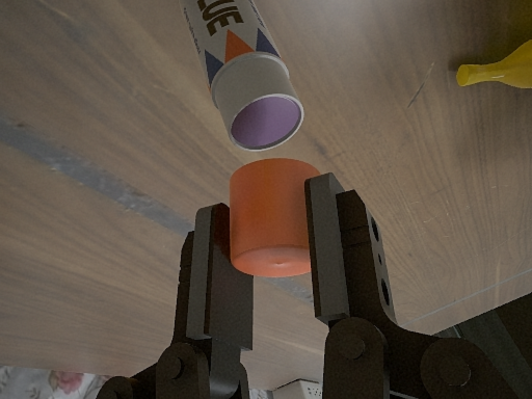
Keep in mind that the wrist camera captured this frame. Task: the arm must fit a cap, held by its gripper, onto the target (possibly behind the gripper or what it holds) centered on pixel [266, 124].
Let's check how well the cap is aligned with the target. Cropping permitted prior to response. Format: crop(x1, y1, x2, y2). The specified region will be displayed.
crop(130, 20, 400, 290)
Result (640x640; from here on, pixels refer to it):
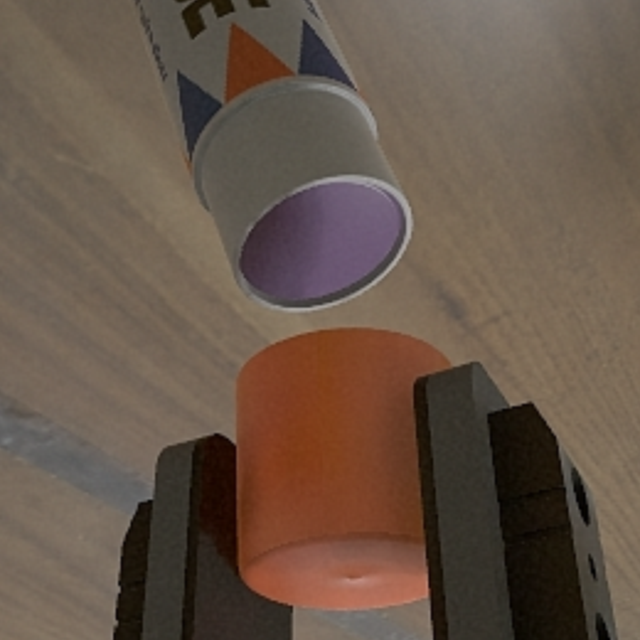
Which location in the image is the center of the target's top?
(324, 248)
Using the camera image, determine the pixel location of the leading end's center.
(345, 385)
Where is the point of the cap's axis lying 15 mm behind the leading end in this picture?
(350, 497)
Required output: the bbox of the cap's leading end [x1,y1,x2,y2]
[235, 326, 455, 435]
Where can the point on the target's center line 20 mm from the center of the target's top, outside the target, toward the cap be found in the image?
(373, 365)
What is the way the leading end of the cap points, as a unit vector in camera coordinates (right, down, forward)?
[-0.03, -0.89, 0.46]
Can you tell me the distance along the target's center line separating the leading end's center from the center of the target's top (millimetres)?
19.8
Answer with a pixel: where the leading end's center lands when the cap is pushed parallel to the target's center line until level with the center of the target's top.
(299, 270)
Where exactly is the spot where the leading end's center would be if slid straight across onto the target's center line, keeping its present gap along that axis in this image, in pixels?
(372, 363)
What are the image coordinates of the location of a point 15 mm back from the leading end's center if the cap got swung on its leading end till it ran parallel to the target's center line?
(385, 485)
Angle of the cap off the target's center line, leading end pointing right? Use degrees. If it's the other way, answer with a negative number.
16.5
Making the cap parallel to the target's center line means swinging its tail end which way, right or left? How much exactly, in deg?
16.5° right
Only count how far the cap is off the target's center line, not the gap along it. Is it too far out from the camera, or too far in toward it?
Too far out from the camera, 2.2 mm.
